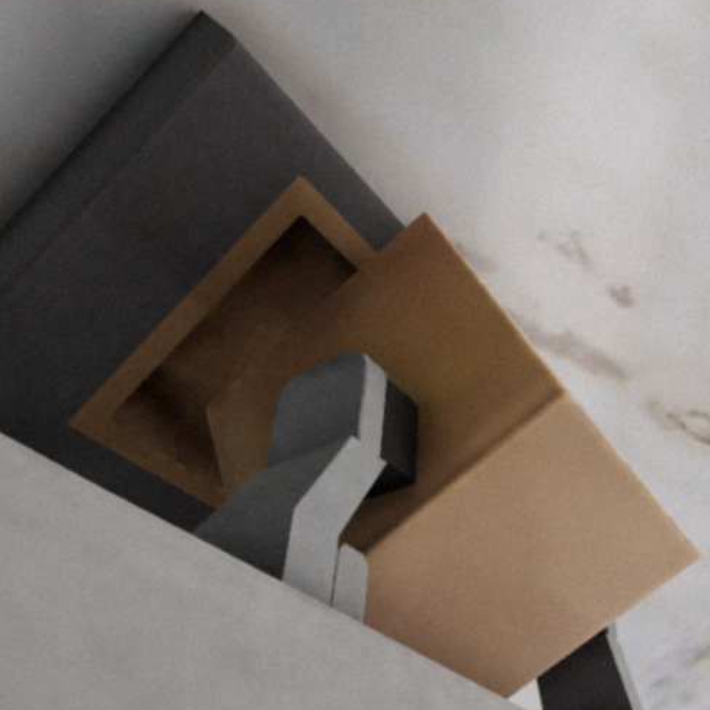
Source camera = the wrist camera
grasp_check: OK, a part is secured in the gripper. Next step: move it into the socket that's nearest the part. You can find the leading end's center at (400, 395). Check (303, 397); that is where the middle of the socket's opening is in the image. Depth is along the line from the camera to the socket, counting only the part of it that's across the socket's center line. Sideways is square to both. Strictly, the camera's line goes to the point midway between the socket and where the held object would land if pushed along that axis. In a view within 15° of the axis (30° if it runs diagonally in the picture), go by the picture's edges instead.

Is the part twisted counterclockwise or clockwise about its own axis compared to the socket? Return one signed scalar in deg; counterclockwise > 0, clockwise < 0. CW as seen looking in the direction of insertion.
-1

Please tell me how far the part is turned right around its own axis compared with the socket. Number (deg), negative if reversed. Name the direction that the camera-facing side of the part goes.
1

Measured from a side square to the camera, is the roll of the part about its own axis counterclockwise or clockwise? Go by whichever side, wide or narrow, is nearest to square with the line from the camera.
counterclockwise

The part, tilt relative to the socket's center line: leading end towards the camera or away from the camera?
towards

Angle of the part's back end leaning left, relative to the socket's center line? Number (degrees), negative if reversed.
5

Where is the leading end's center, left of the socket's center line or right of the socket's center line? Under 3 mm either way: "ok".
right

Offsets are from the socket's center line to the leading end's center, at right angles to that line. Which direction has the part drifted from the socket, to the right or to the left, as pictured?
It has drifted to the right.

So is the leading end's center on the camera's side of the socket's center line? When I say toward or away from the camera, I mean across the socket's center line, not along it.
yes

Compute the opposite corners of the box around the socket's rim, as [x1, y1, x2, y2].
[102, 214, 467, 537]

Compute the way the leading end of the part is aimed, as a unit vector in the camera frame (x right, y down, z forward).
[-0.36, -0.63, 0.69]

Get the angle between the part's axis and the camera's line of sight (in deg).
39

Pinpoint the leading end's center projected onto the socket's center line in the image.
(328, 443)

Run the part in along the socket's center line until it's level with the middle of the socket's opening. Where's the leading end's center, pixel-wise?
(369, 352)
